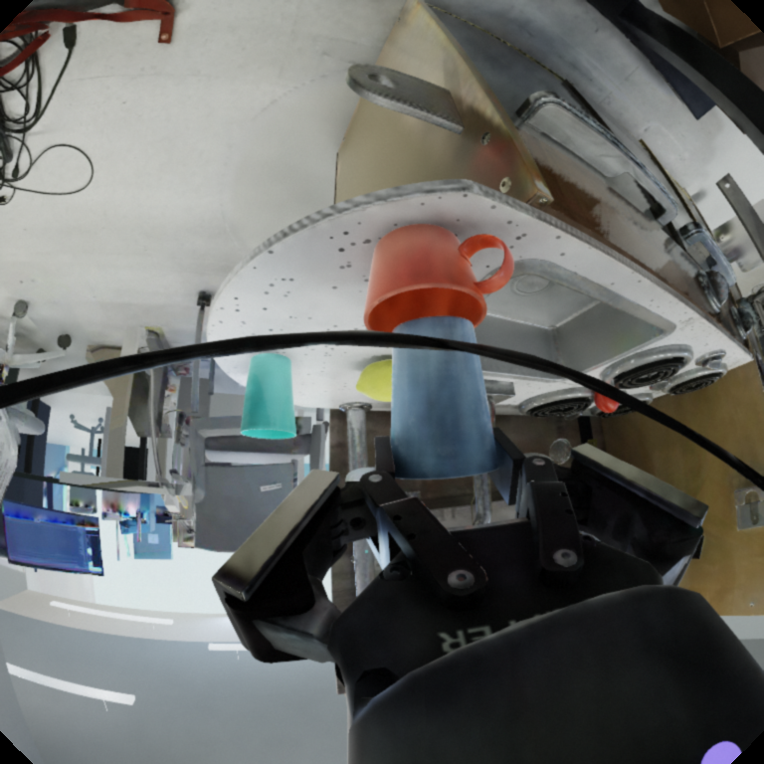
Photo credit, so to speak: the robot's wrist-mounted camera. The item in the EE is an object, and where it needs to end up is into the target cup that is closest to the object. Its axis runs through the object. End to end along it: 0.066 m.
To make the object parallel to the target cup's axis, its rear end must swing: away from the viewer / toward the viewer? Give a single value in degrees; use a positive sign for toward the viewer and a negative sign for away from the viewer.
10
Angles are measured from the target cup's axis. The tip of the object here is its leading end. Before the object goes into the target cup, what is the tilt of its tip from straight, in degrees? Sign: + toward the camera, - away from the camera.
+10°
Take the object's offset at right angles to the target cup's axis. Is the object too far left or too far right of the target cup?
right
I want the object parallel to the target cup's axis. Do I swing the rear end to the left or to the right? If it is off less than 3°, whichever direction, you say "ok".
ok
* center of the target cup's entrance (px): [425, 319]
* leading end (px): [432, 328]
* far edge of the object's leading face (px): [433, 338]
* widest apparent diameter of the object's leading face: 82 px
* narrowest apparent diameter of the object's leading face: 23 px
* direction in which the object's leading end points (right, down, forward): [-0.06, -0.99, 0.14]
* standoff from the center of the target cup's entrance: 4.9 mm
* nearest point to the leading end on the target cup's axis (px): [427, 328]
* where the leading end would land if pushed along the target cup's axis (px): [431, 318]
